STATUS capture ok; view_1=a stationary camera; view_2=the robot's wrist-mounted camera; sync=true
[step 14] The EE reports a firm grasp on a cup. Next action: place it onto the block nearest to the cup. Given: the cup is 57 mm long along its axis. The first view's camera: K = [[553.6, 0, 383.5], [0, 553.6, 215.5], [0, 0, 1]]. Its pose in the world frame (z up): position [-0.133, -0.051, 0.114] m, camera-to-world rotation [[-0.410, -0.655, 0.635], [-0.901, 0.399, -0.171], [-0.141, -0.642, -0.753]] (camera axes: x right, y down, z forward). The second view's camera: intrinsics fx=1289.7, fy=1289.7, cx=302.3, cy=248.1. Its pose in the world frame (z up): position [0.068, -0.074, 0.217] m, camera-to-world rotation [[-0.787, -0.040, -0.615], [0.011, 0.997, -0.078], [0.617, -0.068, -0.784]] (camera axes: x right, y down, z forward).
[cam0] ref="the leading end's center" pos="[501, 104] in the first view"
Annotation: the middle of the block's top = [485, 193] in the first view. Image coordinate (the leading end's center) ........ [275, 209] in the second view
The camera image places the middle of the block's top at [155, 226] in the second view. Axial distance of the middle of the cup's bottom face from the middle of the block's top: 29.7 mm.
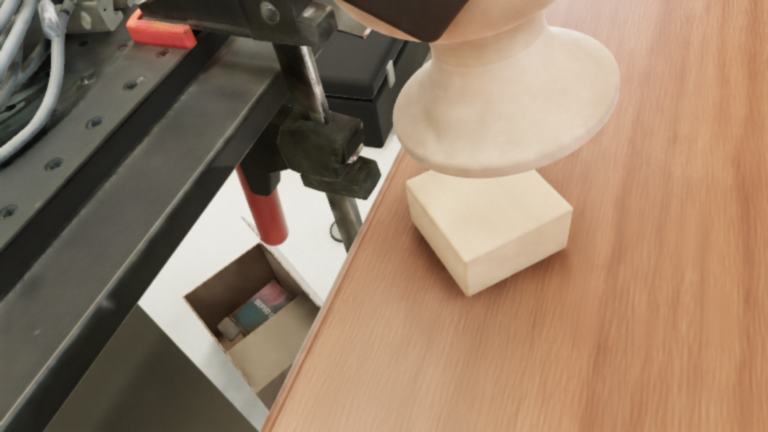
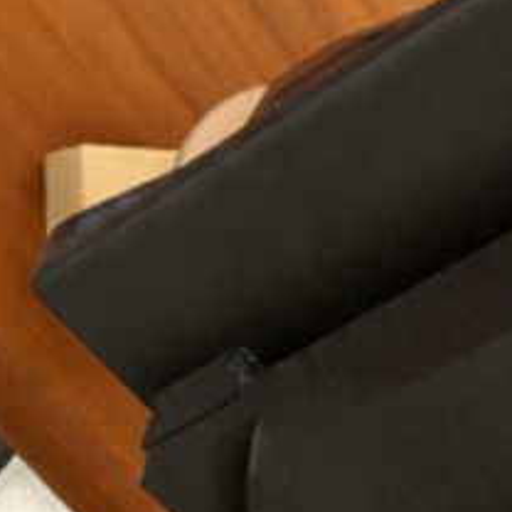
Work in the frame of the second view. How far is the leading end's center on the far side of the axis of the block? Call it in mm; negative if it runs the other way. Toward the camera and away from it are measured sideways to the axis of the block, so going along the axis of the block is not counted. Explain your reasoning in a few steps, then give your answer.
The second view: leading end at [275, 209], block at [155, 226]
The first view: leading end at [501, 104], block at [485, 193]
Let g be the gap along the axis, d the offset away from the second view's camera, and s the offset downward in the second view
s ≈ 0.4 mm
In the second view it looks 20.2 mm out along the axis: 0.53 g + 0.85 d = 20.2
In the first view it looks 16.8 mm out along the axis: 0.67 g - 0.56 d - 0.49 s = 16.8
Solving: g = 29.7 mm, d = 5.2 mm
Answer: 5.2

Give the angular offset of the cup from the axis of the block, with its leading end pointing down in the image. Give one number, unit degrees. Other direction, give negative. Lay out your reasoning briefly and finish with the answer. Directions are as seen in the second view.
Leading end at [275, 209]
10 mm back along its center line: [305, 212]
If it were straight, that would be at [312, 204]
The difference has a component of 7.1 px down in the image
At about 6.22 px/mm, that's 7.1 / 6.22 = 1.1 mm
Its tail end leans asin(1.1 / 10) = 6° that way, so its leading end points up in the image
Answer: -6

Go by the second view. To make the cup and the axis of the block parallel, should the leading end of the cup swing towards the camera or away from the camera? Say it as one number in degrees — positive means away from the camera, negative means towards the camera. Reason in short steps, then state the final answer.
Leading end at [275, 209]
10 mm back along its center line: [305, 212]
If it were straight, that would be at [312, 204]
The difference has a component of 7.4 px towards the camera
At about 4.84 px/mm, that's 7.4 / 4.84 = 1.5 mm
Its tail end leans asin(1.5 / 10) = 9° that way, so its leading end points away from the camera
Answer: -9

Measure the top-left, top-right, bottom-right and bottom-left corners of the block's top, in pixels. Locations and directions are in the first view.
[402, 180], [501, 135], [575, 207], [464, 262]

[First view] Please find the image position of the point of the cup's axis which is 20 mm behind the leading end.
[480, 8]

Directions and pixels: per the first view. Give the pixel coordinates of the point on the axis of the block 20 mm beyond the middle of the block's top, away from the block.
[484, 129]

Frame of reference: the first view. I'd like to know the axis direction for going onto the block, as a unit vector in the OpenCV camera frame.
[0.14, 0.64, 0.75]

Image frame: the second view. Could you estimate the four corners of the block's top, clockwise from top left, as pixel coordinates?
[82, 142], [219, 152], [223, 304], [85, 306]

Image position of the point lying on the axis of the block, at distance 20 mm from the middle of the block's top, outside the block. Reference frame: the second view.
[217, 216]

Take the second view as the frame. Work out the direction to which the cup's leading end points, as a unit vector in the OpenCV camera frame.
[-0.50, -0.07, 0.86]

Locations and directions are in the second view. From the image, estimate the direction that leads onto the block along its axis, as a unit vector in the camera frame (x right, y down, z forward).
[-0.62, 0.07, 0.78]

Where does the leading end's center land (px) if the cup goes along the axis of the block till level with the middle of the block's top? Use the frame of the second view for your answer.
[179, 224]

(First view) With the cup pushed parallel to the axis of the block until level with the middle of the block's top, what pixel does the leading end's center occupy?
[499, 206]

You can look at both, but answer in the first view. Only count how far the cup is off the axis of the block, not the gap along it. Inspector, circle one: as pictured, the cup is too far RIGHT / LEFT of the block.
Right
